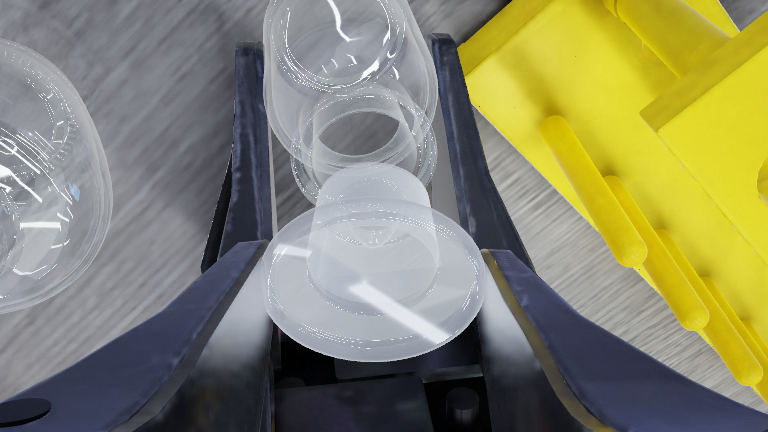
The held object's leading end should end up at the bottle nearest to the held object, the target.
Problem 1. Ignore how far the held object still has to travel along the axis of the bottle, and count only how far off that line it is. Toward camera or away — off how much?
7 mm toward the camera.

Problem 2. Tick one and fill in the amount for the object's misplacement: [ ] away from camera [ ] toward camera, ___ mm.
Toward camera, 7 mm

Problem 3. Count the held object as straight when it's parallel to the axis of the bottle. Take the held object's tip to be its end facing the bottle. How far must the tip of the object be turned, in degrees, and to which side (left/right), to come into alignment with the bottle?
8 degrees, left

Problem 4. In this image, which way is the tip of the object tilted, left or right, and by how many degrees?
Right, 8 degrees

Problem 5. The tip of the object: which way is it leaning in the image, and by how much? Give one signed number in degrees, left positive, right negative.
-8°

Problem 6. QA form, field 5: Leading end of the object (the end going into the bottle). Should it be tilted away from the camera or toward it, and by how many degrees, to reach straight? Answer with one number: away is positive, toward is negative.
7°

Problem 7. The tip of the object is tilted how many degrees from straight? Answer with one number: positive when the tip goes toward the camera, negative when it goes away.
+7°

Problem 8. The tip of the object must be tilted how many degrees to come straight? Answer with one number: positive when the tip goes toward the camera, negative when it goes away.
-7°
